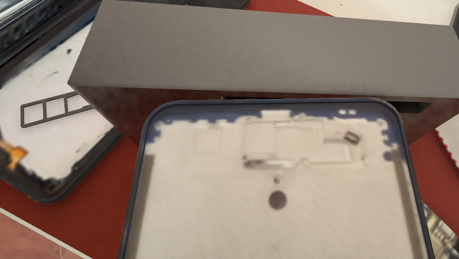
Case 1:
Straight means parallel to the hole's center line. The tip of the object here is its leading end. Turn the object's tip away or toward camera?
away
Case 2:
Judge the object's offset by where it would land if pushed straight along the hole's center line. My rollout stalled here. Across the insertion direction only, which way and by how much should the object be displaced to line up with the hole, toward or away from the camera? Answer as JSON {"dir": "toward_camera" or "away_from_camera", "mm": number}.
{"dir": "away_from_camera", "mm": 14}
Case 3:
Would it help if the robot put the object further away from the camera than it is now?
Yes
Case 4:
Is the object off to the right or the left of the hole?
It's off to the left.
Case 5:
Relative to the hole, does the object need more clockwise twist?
Yes.
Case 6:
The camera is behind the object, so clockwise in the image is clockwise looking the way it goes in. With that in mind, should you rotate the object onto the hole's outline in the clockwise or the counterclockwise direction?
Rotate it in the clockwise direction.
